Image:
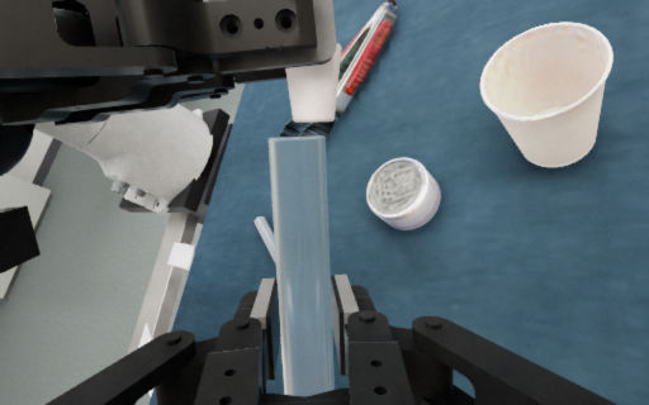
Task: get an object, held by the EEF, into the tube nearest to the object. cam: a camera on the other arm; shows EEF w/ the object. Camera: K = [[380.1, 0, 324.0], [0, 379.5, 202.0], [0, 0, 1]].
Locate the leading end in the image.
(313, 121)
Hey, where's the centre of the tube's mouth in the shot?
(296, 136)
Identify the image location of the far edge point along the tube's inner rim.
(297, 136)
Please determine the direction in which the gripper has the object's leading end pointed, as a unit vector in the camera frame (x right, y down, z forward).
[0.02, 0.98, 0.20]
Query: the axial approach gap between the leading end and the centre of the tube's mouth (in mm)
5.2 mm
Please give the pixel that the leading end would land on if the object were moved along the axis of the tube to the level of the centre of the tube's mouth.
(314, 136)
